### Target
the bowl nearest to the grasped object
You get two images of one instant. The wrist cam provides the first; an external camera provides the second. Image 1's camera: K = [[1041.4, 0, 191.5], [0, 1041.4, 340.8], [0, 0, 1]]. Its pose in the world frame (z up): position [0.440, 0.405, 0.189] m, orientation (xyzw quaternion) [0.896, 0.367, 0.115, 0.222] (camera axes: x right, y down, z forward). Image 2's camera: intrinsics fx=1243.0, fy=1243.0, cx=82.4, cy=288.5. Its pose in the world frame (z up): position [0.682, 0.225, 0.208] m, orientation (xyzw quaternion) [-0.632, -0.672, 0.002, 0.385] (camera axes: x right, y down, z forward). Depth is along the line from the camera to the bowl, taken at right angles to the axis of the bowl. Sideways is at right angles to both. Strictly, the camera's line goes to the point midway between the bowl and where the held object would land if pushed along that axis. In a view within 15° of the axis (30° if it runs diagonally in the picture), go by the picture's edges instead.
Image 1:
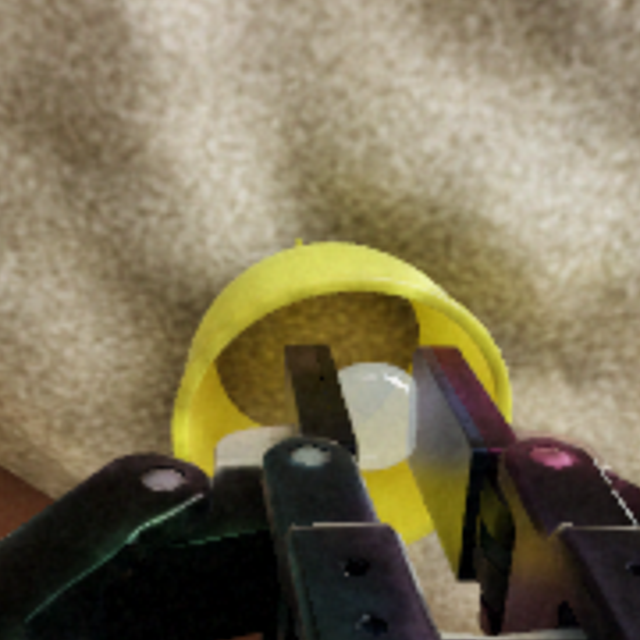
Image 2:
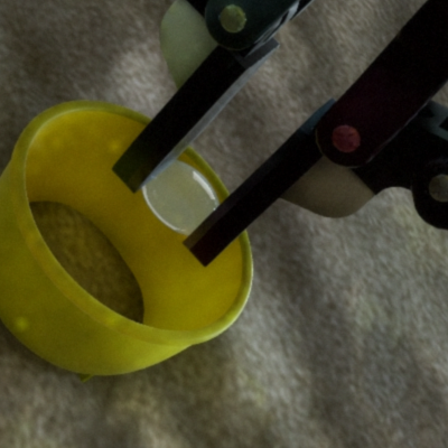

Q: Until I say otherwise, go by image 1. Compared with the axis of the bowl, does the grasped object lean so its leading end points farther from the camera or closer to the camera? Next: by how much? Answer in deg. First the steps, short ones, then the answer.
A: If it were straight, the grasped object would be seen about 35° from end-on
It's seen about 26° from end-on
Its tail end leans 35 - 26 = 9° closer to the camera, so its leading end points farther from the camera
=> 9° farther

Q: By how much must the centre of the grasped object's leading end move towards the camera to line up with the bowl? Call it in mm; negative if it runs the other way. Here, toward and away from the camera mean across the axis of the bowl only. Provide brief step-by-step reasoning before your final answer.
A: Image 1: leading end at (366, 408), bowl at (342, 432)
Image 2: leading end at (171, 206), bowl at (140, 214)
Let g be the gap along the axis, d the offset away from image 1's camera, and s the offset to the right in image 1
s ≈ 5.0 mm
In image 1 it looks -2.7 mm out along the axis: 0.58 g + 0.82 d - 0.02 s = -2.7
In image 2 it looks 5.9 mm out along the axis: 0.76 g - 0.62 d + 0.18 s = 5.9
Solving: g = 2.5 mm, d = -5.0 mm
=> -5.0
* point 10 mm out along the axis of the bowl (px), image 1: (353, 465)
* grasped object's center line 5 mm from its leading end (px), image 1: (371, 421)
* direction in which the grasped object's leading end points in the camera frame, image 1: [-0.01, -0.36, 0.93]
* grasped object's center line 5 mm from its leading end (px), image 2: (186, 191)
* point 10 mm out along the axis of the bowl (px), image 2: (167, 188)
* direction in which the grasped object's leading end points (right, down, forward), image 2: [-0.56, 0.57, 0.60]
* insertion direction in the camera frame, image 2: [-0.52, 0.49, 0.70]
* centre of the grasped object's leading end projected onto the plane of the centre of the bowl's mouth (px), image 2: (164, 212)
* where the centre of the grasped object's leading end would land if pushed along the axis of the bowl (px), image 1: (363, 400)
